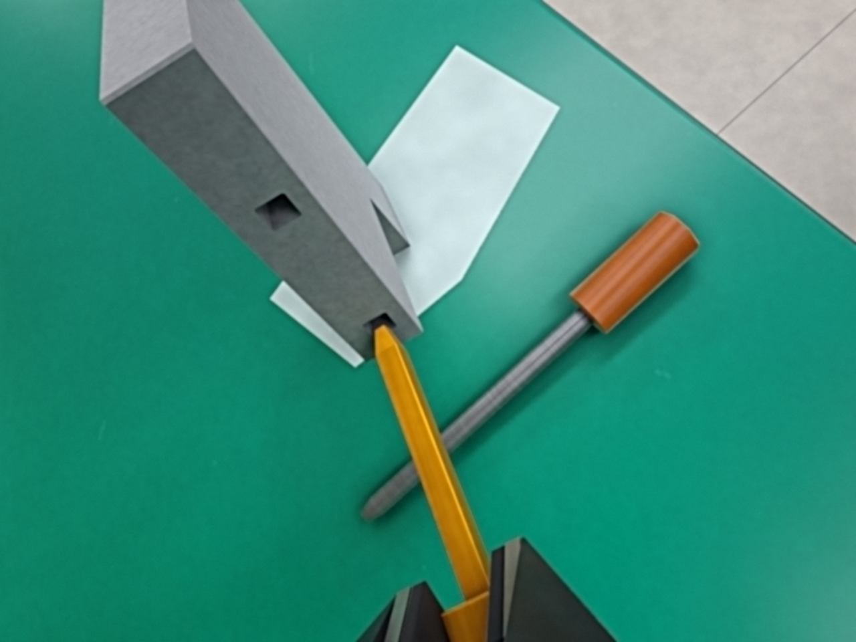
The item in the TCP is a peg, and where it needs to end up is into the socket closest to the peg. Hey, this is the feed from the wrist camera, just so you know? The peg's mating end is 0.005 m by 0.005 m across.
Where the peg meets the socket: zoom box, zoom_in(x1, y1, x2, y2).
zoom_in(320, 260, 490, 430)
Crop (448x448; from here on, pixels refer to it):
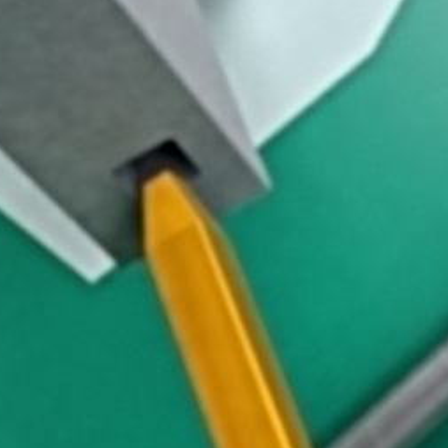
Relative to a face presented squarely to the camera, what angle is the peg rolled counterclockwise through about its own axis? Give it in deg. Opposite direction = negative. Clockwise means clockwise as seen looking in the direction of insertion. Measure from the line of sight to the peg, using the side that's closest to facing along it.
19
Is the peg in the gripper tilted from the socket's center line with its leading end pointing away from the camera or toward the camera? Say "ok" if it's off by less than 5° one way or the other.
Toward
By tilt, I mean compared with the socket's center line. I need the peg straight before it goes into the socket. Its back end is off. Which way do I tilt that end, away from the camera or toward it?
Toward the camera.
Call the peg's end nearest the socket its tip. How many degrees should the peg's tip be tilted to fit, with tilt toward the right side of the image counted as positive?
2°
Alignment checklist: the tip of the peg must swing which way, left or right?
right
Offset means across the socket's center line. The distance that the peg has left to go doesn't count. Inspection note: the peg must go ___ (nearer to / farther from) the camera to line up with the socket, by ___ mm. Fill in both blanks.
Farther from, 2.0 mm
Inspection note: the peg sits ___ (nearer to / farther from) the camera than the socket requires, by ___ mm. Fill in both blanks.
Nearer to, 2.0 mm
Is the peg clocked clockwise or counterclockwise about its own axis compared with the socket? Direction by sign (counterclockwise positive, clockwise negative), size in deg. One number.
5
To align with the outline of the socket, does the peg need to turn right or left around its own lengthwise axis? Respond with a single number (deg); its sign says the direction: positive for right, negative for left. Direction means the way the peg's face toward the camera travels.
5
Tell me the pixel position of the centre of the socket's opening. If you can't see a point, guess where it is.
x=156, y=172
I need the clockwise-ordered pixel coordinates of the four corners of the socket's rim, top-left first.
x=108, y=171, x=171, y=136, x=203, y=173, x=141, y=206
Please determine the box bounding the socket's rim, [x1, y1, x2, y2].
[108, 136, 203, 206]
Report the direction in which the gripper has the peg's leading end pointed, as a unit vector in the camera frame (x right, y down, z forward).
[-0.34, -0.80, 0.50]
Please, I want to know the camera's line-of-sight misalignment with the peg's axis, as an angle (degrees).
59°
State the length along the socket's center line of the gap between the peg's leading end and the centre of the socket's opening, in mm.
2.8 mm
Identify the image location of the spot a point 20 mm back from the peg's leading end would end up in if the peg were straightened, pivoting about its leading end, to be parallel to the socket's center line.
x=235, y=391
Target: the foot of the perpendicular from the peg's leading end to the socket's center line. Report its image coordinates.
x=165, y=197
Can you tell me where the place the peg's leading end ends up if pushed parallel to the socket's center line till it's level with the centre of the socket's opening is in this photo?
x=153, y=156
